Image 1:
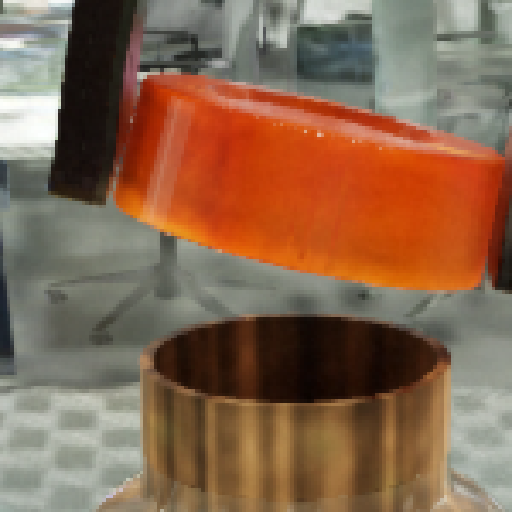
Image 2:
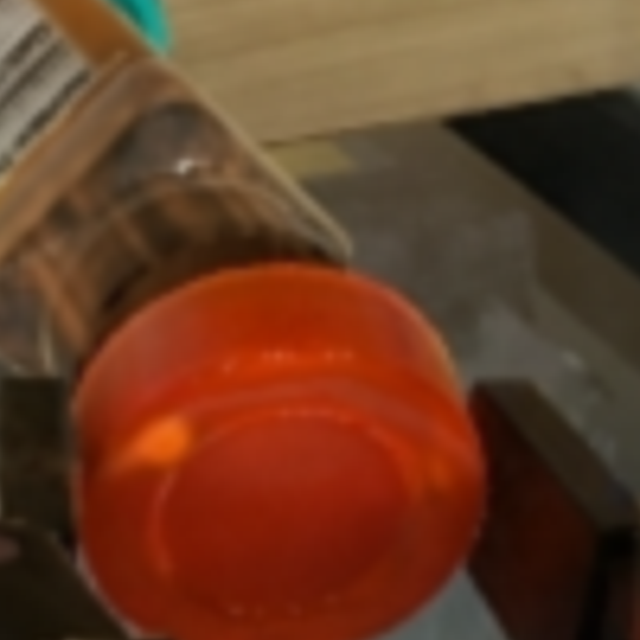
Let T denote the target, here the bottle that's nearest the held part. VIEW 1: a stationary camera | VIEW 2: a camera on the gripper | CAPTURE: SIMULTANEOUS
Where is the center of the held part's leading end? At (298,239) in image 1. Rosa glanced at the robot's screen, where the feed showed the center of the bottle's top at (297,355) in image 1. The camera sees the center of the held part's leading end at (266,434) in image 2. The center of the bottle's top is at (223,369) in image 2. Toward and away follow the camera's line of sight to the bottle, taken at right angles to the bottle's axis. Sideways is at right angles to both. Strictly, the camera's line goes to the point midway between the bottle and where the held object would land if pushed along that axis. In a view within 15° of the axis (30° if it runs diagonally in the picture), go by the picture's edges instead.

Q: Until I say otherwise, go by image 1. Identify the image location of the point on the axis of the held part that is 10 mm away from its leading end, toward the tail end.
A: (316,157)
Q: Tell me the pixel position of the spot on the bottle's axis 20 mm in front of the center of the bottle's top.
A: (296,193)
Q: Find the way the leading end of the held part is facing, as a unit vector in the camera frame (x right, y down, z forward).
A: [-0.23, 0.96, 0.15]
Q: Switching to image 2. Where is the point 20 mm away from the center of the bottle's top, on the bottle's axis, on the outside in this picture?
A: (287,458)
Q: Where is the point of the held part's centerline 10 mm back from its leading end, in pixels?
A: (279,491)
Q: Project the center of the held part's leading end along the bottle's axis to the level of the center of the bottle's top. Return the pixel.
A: (221,372)
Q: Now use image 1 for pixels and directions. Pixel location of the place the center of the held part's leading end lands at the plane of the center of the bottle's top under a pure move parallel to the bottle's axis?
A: (298,354)
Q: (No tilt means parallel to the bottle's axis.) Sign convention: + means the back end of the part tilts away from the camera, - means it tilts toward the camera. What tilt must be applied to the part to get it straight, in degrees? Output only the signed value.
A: -5
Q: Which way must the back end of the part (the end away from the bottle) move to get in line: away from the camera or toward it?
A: Toward it
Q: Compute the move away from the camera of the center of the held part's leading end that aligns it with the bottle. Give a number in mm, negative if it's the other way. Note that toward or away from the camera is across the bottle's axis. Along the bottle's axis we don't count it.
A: -0.5
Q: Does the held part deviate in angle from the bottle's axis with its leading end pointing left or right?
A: Left
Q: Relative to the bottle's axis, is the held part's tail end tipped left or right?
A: Right
